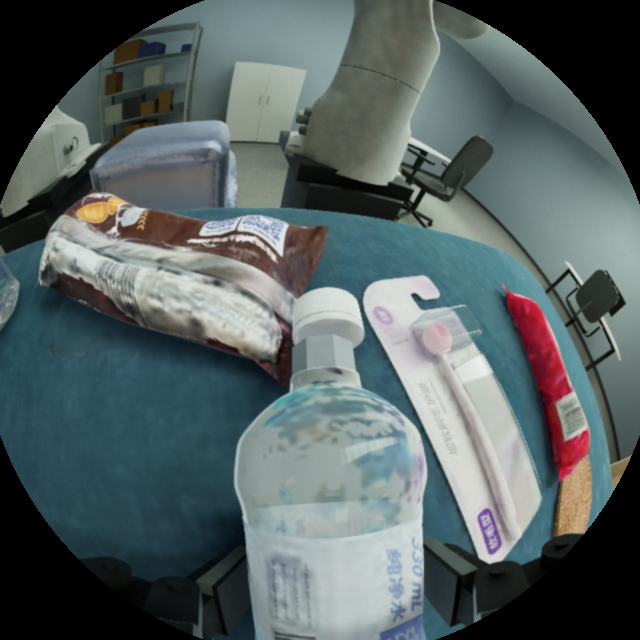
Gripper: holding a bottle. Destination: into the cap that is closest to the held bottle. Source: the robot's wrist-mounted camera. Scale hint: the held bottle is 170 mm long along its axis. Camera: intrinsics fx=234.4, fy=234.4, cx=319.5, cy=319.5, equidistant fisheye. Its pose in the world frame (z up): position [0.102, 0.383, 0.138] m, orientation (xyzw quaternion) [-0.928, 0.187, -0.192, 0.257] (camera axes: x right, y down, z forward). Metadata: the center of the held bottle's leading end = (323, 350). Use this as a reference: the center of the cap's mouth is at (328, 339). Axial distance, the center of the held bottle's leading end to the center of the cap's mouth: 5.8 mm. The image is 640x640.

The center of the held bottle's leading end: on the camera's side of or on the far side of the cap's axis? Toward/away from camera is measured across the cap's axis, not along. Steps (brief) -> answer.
Leading end at (323, 350), cap at (328, 339)
Gap along the axis ≈ 5.8 mm
Pushed straight in, it lands at (322, 338)
Its miss has a component of 2.1 px towards the camera
Scale that way ≈ 1.23 px/mm
Offset = 2.1 / 1.23 = 1.7 mm
Answer: camera's side

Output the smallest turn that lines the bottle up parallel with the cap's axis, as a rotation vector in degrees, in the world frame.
[0, 0, 1]

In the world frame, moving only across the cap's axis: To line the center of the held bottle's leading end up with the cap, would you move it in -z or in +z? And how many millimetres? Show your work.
Move right ≈ 2.6 mm, along [0.87, -0.38, 0.32]
Move away from the camera ≈ 1.7 mm, along [0.28, -0.16, -0.95]
z: 2.6 × 0.32 + 1.7 × -0.95 = -0.8 mm
Answer: 0.8 mm -z

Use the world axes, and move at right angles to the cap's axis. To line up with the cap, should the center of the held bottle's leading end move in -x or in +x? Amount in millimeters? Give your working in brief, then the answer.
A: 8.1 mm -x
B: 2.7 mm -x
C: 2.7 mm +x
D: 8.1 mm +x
Move right ≈ 2.6 mm, along [0.87, -0.38, 0.32]
Move away from the camera ≈ 1.7 mm, along [0.28, -0.16, -0.95]
x: 2.6 × 0.87 + 1.7 × 0.28 = 2.7 mm
Answer: C

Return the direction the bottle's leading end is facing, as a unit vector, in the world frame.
[0.43, 0.90, -0.03]

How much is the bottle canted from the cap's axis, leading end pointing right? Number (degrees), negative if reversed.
1

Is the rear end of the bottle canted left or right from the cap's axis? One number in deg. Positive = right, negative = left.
-1

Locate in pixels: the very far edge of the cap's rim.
(329, 354)

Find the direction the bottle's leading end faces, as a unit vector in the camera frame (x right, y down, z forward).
[-0.05, -0.81, 0.59]

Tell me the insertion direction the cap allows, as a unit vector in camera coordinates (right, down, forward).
[-0.06, -0.81, 0.58]

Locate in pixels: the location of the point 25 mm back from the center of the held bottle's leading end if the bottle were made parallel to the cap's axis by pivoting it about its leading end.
(327, 411)

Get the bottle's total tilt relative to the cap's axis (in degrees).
1
